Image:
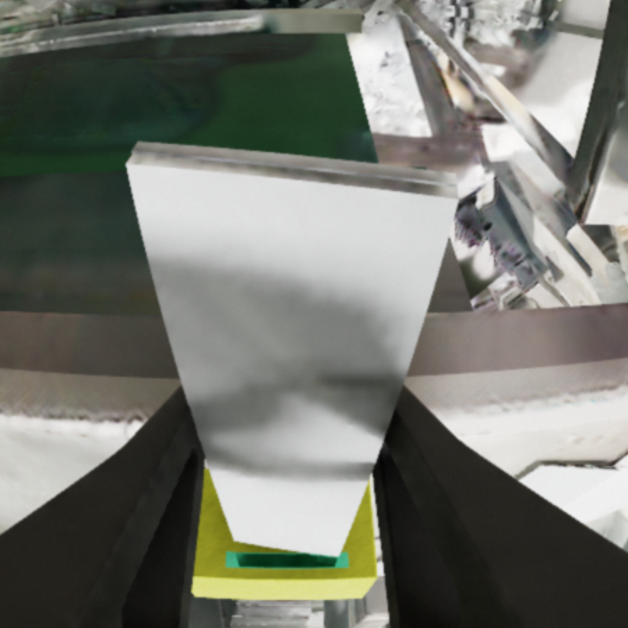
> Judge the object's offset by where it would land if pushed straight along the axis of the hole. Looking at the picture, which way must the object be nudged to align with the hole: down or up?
Down
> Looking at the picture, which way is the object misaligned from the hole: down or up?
Up
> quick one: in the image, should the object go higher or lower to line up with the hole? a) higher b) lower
b
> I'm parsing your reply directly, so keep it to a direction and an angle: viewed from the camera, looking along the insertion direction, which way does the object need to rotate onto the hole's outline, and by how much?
counterclockwise 9°
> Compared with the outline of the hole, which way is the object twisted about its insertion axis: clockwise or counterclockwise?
It's twisted clockwise.
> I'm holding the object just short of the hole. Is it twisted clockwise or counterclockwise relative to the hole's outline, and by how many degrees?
Clockwise, 9 degrees.
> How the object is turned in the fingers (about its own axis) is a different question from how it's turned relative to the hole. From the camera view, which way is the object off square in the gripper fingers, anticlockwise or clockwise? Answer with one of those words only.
clockwise
